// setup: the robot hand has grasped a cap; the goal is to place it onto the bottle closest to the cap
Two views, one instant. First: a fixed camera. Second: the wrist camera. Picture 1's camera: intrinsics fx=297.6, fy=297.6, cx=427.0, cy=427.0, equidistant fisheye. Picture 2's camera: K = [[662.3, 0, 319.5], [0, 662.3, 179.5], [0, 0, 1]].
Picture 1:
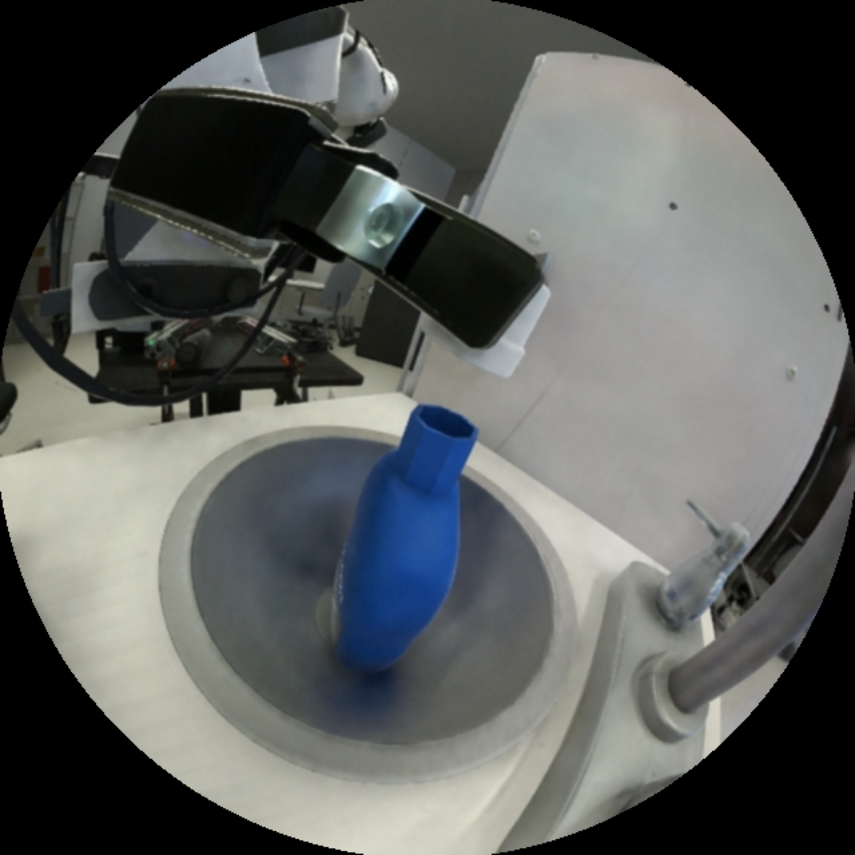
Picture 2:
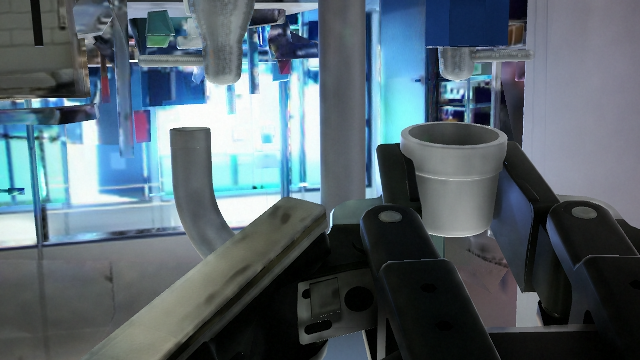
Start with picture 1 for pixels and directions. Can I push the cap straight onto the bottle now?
No. Tilt the cap's back end 9 degrees to the left and 3 degrees further from the camera, pivoting on its leading end. Move the cap 2.3 mm to the right and 2.4 mm further from the camera. Then push it straight on.
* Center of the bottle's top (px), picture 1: [446, 421]
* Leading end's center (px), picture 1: [465, 349]
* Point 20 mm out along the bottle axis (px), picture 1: [473, 353]
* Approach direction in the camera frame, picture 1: [-0.33, 0.85, 0.41]
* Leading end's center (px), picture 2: [453, 133]
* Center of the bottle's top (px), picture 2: [465, 47]
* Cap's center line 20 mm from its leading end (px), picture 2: [448, 210]
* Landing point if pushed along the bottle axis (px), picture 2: [454, 47]
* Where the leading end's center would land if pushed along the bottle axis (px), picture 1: [437, 420]
